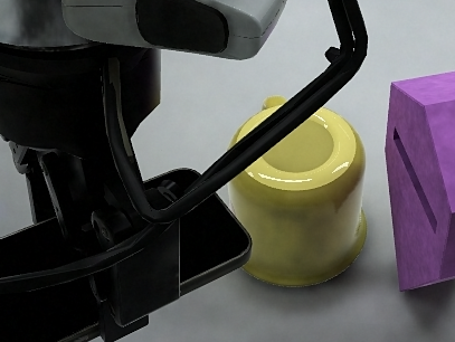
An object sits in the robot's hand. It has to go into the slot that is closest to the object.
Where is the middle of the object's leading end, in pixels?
[224, 208]

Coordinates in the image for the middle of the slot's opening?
[414, 178]

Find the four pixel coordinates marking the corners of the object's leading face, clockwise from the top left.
[197, 168], [254, 239], [253, 251], [197, 180]

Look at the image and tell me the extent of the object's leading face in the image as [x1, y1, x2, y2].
[197, 168, 254, 251]

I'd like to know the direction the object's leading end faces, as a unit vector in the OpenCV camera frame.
[0.76, -0.29, 0.58]

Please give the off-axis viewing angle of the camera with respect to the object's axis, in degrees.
69 deg

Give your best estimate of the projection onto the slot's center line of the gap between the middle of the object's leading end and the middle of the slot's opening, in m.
0.1078 m

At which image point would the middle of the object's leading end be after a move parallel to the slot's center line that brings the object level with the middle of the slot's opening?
[412, 169]

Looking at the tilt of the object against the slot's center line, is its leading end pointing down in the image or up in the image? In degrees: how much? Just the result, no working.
Up, 12 deg

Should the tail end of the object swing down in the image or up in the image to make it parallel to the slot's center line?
Up

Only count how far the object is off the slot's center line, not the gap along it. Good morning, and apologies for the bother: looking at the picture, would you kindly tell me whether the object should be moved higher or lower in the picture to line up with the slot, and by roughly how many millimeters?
Lower, by 4.9 mm

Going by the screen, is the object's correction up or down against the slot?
The correction is down on the screen.

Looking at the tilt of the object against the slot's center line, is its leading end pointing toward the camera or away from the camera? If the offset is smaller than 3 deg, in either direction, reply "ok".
Away

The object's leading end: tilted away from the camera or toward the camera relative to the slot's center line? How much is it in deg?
Away, 17 deg
